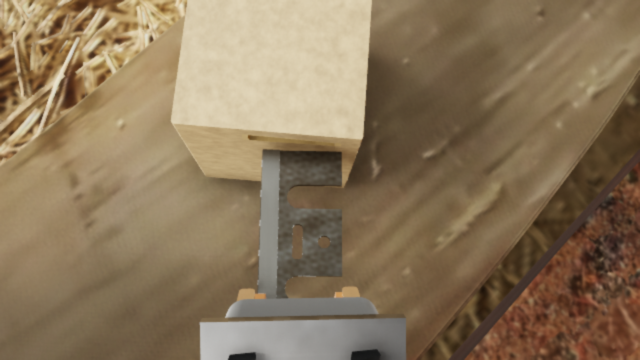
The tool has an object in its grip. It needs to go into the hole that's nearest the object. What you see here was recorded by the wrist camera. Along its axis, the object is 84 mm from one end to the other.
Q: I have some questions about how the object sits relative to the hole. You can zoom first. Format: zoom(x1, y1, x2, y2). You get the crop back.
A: zoom(160, 90, 420, 350)
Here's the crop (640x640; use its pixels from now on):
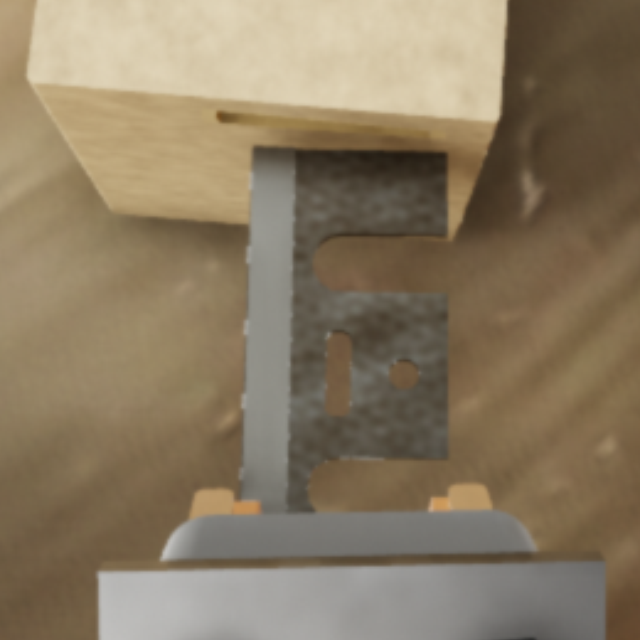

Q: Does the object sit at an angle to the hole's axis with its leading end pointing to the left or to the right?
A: Left

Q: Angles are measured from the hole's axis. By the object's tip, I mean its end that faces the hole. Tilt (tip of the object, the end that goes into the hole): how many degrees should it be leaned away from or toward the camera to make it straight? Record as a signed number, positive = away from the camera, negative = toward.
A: -3°

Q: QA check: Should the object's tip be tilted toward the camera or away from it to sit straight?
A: The tip should be tilted 3° toward the camera.

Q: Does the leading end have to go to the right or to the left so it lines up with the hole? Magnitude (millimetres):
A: 3.5 mm left

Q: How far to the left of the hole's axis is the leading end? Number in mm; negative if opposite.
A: -3.5

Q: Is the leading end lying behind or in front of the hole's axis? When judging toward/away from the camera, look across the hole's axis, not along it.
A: Behind

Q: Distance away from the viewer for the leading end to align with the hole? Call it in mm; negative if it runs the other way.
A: -2.0

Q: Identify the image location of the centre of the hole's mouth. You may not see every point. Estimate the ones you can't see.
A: (323, 125)

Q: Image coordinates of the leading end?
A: (349, 151)

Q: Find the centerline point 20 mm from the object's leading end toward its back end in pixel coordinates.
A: (347, 306)

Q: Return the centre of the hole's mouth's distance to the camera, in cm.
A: 18.7 cm

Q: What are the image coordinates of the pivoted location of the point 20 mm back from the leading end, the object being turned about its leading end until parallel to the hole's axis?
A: (335, 307)

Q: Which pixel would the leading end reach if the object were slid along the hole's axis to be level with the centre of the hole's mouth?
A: (350, 132)
